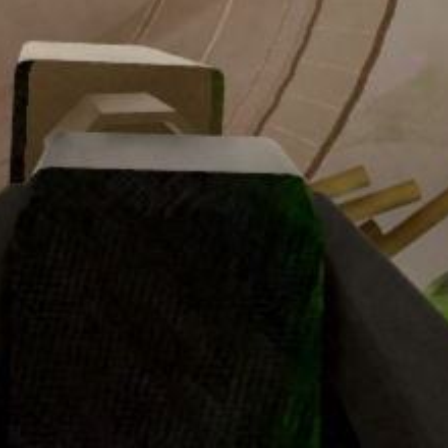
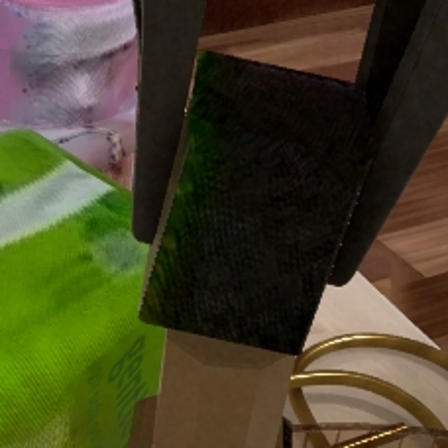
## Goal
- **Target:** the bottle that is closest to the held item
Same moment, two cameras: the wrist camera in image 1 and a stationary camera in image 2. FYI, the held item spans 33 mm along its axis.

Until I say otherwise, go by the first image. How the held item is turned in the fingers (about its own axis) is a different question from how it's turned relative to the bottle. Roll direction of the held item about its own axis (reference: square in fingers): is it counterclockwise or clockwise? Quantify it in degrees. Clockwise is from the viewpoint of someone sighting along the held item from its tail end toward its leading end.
Clockwise, 0.3°

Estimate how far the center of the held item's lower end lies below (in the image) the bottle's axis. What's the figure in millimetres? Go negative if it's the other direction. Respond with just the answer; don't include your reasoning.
6.9

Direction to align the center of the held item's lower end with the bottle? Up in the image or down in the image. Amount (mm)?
Up, 6.9 mm

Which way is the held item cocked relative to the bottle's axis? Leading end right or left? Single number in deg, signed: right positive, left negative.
7.2
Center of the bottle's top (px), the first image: (141, 202)
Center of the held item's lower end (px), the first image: (161, 266)
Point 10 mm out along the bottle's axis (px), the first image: (152, 218)
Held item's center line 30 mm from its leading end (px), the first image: (165, 345)
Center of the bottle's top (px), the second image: (231, 327)
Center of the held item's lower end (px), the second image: (223, 285)
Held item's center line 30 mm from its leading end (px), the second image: (275, 122)
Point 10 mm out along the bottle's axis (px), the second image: (240, 277)
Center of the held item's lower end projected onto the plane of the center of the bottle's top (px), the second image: (220, 303)
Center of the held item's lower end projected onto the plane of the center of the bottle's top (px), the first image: (157, 259)
